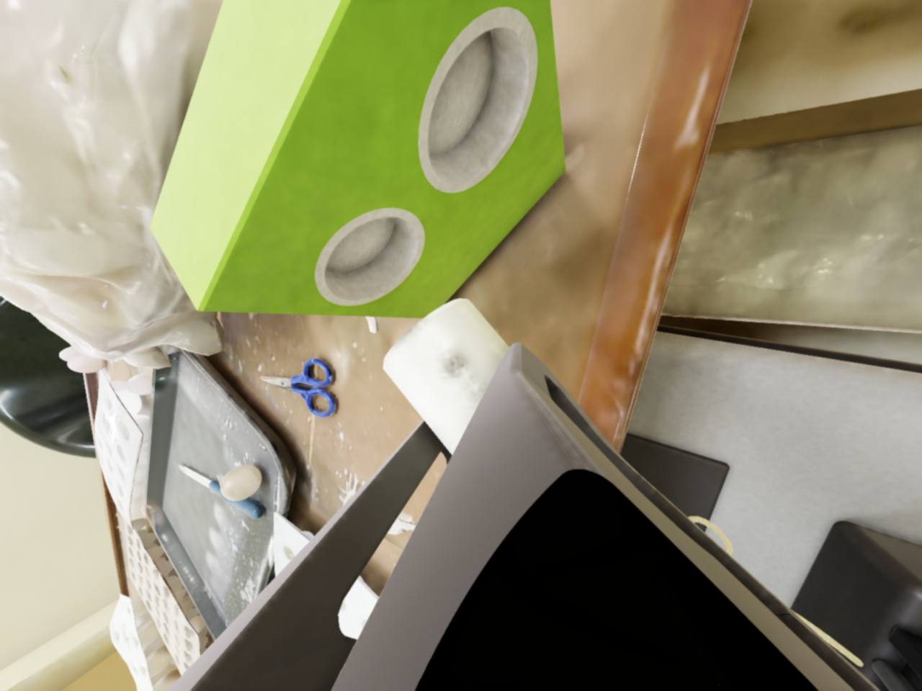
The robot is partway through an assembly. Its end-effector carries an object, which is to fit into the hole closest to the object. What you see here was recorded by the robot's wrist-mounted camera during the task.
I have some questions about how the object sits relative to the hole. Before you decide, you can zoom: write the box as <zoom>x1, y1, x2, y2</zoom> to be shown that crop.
<zoom>260, 160, 540, 440</zoom>
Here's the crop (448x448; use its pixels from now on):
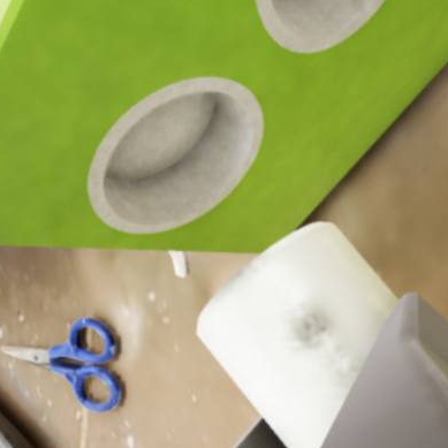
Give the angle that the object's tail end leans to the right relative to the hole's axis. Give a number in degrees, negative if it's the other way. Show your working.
Leading end at (263, 275)
20 mm back along its center line: (328, 353)
If it were straight, that would be at (327, 354)
The difference has a component of 0.6 px to the right
At about 5.26 px/mm, that's 0.6 / 5.26 = 0.1 mm
Its tail end leans asin(0.1 / 20) = 0° that way
Answer: 0
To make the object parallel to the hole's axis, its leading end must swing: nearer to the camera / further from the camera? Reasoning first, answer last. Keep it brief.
Leading end at (263, 275)
20 mm back along its center line: (328, 353)
If it were straight, that would be at (327, 354)
The difference has a component of 1.6 px further from the camera
At about 0.56 px/mm, that's 1.6 / 0.56 = 2.9 mm
Its tail end leans asin(2.9 / 20) = 8° that way, so its leading end points nearer to the camera
Answer: further
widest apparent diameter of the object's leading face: 175 px
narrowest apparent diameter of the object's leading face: 34 px
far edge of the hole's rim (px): (212, 200)
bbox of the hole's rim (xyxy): [103, 91, 252, 224]
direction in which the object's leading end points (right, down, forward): [-0.64, -0.77, 0.07]
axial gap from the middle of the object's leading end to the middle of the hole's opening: 29.8 mm
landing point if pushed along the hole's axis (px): (179, 171)
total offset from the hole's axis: 1.7 mm
